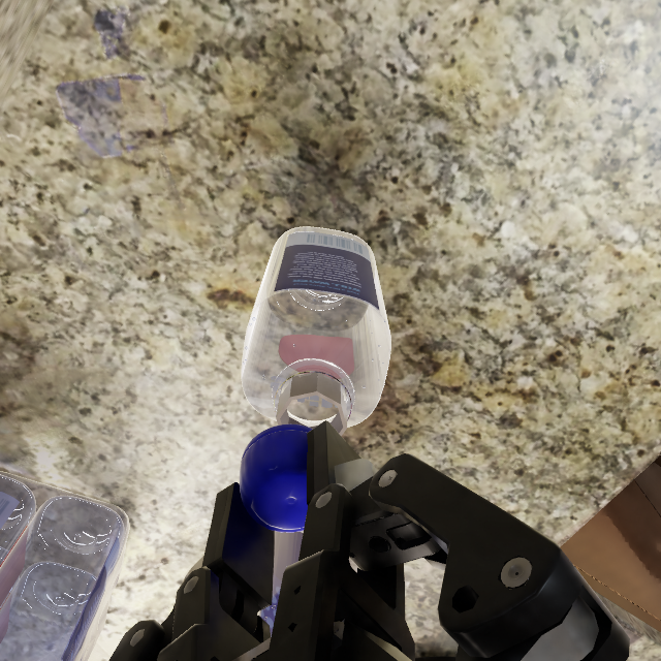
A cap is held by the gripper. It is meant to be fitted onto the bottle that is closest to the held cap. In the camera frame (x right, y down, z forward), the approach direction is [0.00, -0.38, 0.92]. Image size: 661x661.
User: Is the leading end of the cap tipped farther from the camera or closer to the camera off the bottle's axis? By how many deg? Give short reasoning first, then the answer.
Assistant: Leading end at x=288, y=460
20 mm back along its center line: x=290, y=501
If it were straight, that would be at x=284, y=497
The difference has a component of 3.6 px farther from the camera
At about 2.68 px/mm, that's 3.6 / 2.68 = 1.3 mm
Its rear end leans asin(1.3 / 20) = 4° that way, so its leading end points closer to the camera
Answer: 4° closer
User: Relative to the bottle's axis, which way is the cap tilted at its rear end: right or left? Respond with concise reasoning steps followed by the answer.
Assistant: Leading end at x=288, y=460
20 mm back along its center line: x=290, y=501
If it were straight, that would be at x=284, y=497
The difference has a component of 7.0 px right
At about 3.27 px/mm, that's 7.0 / 3.27 = 2.1 mm
Its rear end leans asin(2.1 / 20) = 6° that way, so its leading end points left
Answer: right
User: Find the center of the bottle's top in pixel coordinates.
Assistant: x=311, y=423
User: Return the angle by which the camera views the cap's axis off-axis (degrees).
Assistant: 38
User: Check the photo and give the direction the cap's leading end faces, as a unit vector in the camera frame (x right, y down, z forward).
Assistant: [-0.10, -0.45, 0.89]
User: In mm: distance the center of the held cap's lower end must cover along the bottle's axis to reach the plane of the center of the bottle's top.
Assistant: 25.1 mm
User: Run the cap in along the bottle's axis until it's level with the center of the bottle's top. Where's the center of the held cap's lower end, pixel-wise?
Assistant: x=292, y=421
